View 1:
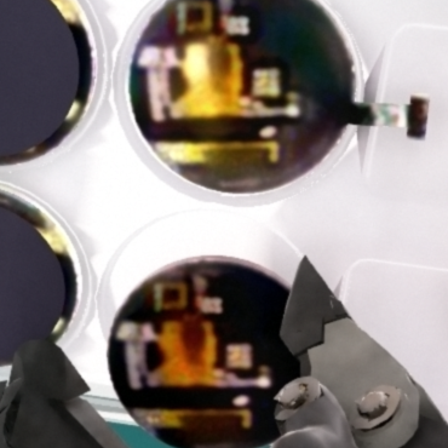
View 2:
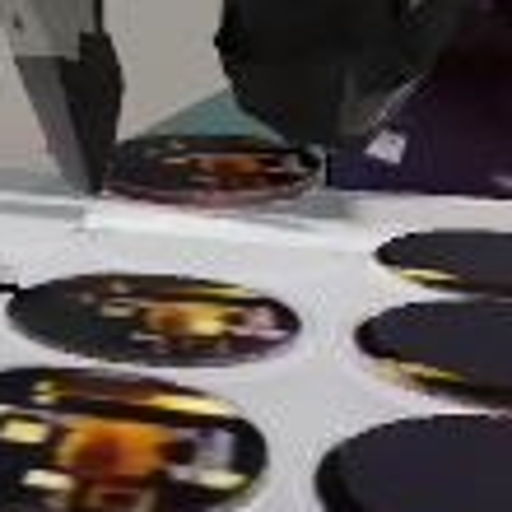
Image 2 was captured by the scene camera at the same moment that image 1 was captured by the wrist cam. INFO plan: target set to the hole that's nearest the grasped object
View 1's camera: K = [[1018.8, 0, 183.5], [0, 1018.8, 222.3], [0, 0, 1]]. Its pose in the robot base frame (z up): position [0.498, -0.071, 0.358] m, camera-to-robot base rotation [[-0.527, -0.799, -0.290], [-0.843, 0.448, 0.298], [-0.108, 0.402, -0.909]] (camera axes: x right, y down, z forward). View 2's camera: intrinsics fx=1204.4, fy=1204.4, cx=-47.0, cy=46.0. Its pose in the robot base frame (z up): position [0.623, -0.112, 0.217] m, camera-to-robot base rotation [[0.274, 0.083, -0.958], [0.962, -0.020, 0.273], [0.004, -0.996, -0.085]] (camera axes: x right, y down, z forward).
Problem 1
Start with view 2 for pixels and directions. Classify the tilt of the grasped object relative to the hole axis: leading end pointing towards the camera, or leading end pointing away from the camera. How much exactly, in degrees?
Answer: 5° away
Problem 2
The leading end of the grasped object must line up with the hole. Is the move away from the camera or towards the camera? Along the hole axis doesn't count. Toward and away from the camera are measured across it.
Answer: towards
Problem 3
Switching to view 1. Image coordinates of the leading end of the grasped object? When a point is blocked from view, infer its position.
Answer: x=215, y=355
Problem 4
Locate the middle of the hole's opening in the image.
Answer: x=209, y=312
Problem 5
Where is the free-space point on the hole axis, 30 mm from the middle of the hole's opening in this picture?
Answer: x=196, y=387
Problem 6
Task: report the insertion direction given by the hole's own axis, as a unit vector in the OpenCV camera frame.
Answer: [0.11, -0.40, 0.91]
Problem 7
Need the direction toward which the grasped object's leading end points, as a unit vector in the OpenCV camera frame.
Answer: [0.09, -0.32, 0.94]
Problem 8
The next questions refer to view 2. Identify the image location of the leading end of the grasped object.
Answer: x=203, y=175
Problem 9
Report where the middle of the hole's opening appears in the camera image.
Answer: x=212, y=238
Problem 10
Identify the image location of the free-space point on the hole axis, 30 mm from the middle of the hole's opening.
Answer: x=215, y=86
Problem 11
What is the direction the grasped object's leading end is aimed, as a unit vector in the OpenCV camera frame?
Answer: [0.04, 0.99, 0.17]
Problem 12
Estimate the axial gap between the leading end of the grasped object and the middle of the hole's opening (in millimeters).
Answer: 11.8
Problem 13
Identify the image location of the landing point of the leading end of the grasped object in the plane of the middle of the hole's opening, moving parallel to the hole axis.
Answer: x=201, y=233
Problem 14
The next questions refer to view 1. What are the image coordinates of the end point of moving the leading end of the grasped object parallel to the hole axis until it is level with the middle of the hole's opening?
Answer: x=219, y=327
